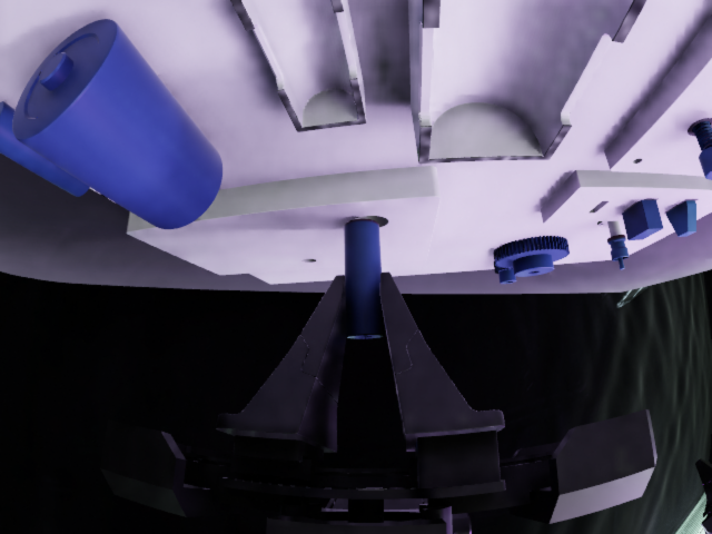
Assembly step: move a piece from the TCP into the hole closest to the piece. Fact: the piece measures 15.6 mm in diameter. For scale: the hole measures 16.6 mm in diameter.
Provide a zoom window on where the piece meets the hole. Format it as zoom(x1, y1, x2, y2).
zoom(310, 170, 470, 330)
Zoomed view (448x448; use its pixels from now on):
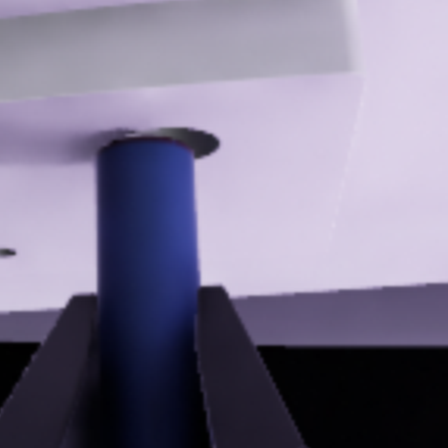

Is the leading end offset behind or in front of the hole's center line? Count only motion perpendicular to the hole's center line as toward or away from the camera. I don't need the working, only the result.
in front

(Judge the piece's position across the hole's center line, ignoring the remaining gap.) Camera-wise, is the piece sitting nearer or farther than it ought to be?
nearer

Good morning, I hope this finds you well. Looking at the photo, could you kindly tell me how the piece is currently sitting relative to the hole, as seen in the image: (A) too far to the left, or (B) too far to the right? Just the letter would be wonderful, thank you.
A

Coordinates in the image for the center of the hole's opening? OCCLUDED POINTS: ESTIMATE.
(167, 147)

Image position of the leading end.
(144, 154)

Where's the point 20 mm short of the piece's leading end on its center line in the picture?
(148, 275)

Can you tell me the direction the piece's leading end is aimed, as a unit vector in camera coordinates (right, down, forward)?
[-0.03, -0.96, 0.29]

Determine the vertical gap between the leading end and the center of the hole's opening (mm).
2

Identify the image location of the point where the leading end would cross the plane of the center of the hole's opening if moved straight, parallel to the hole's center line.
(143, 142)
